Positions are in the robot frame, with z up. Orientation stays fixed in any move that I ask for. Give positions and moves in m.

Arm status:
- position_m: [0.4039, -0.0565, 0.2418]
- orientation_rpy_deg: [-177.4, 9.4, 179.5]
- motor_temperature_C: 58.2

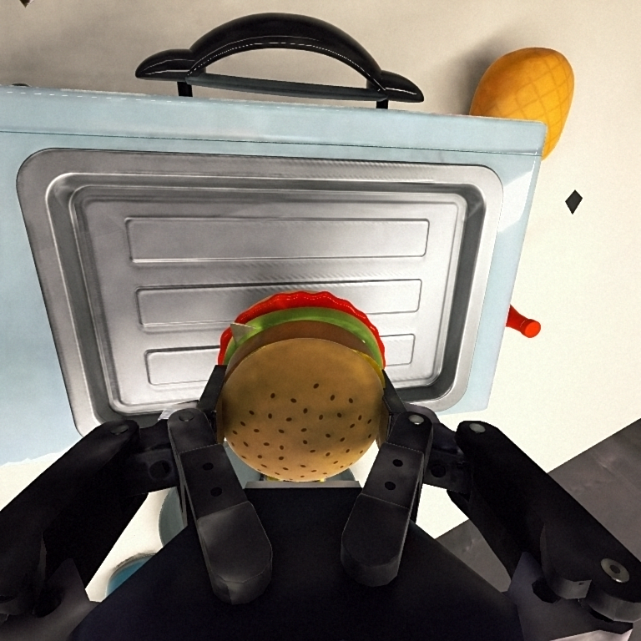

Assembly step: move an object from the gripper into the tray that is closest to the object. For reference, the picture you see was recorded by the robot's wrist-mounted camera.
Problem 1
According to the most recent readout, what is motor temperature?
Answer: 58.2 C

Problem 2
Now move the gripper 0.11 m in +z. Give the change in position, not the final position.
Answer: [0.0000, 0.0000, 0.1100]
